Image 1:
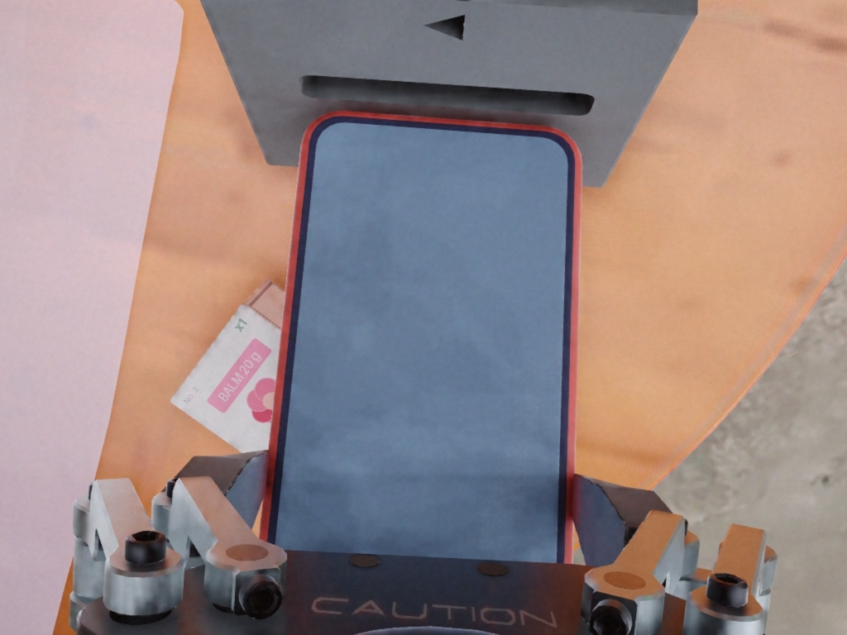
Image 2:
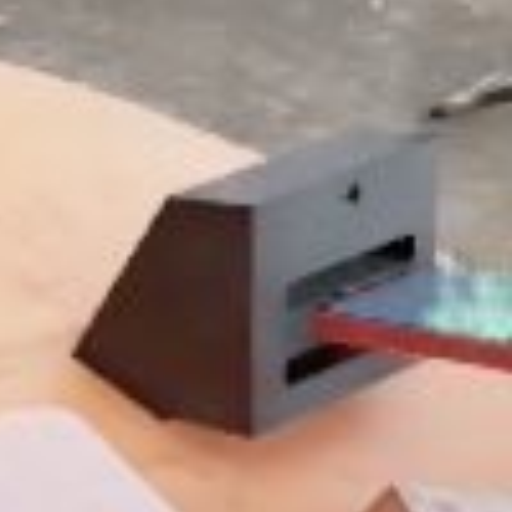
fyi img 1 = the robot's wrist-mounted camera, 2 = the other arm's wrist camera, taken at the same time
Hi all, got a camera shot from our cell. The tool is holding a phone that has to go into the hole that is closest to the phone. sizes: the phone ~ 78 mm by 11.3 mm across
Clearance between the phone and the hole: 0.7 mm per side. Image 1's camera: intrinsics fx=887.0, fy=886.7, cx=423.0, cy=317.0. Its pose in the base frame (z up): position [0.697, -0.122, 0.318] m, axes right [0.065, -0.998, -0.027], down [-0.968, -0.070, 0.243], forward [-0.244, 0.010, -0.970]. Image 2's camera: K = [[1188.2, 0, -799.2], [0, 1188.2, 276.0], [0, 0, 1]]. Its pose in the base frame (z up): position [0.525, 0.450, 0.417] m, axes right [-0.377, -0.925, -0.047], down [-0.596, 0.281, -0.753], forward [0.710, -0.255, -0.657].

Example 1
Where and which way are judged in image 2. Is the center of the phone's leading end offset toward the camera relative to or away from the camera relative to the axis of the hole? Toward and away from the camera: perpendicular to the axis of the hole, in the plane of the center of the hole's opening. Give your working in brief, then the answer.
Image 2: leading end at [359, 298], hole at [351, 271]
Image 1: leading end at [443, 123], hole at [445, 95]
Let g be the gap along the axis, d the offset away from image 2's camera, and s the offset downward in image 2
s ≈ 10.3 mm
In image 2 it looks 4.4 mm out along the axis: 0.89 g + 0.45 d = 4.4
In image 1 it looks 0.0 mm across the axis (right is positive): 0.93 d - 0.38 s = 0.0
Solving: g = 2.8 mm, d = 4.2 mm
Answer: away
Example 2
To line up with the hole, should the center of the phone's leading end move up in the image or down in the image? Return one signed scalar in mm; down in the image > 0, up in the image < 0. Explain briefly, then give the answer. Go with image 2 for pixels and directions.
Leading end at [359, 298], hole at [351, 271]
Gap along the axis ≈ 2.9 mm
Pushed straight in, it lands at [350, 296]
Its miss has a component of 25.1 px down in the image
Scale that way ≈ 2.43 px/mm
Offset = 25.1 / 2.43 = 10.3 mm
Answer: -10.3
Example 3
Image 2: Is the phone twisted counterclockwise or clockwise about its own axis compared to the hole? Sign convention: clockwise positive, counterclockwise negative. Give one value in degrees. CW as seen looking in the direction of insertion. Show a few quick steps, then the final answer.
Across its leading end, its midline runs from [358, 309] to [359, 286]
Matched to the hole, that would run from [359, 309] to [359, 286]
So it's rolled about 1° clockwise
Answer: 1
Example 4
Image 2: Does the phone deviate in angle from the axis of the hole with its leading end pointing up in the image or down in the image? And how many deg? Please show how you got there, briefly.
Leading end at [359, 298]
30 mm back along its center line: [452, 312]
If it were straight, that would be at [452, 312]
The difference has a component of 0.8 px up in the image
At about 2.59 px/mm, that's 0.8 / 2.59 = 0.3 mm
Its back end leans asin(0.3 / 30) = 1° that way, so its leading end points down in the image
Answer: 1 degree down
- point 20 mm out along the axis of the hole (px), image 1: [441, 164]
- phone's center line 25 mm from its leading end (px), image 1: [438, 207]
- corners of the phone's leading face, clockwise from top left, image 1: [324, 106], [564, 124], [557, 140], [327, 123]
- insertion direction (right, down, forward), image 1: [0.07, -0.97, 0.23]
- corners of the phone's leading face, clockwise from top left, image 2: [305, 307], [412, 265], [411, 288], [304, 331]
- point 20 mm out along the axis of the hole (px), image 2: [412, 280]
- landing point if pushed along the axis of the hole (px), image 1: [444, 114]
